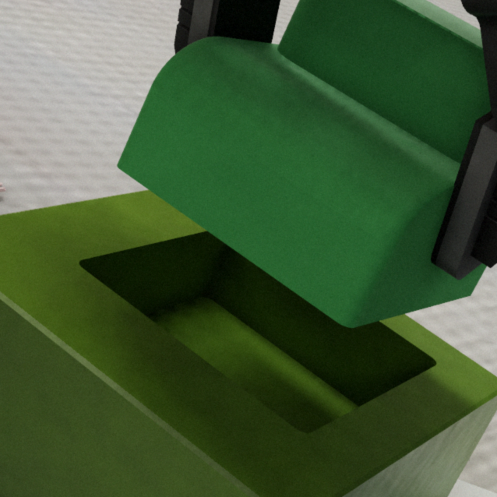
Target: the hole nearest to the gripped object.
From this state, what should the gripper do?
Tilt the gripped object's top 4 degrees to the near side, pivoting on its leading end. Move the gripped object 5.5 mm to the far side. Then slide it straight in.

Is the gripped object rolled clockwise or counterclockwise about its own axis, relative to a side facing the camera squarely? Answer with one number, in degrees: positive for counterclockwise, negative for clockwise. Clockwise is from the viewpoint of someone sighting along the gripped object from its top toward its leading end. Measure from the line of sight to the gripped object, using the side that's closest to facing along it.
-25
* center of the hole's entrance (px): [267, 315]
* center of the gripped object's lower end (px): [302, 232]
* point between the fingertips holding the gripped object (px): [338, 167]
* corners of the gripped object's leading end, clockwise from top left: [112, 163], [269, 160], [474, 294], [347, 329]
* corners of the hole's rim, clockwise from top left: [74, 261], [238, 223], [440, 363], [305, 435]
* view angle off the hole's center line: 65 degrees
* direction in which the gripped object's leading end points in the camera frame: [-0.42, 0.86, 0.30]
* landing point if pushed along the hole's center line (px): [260, 323]
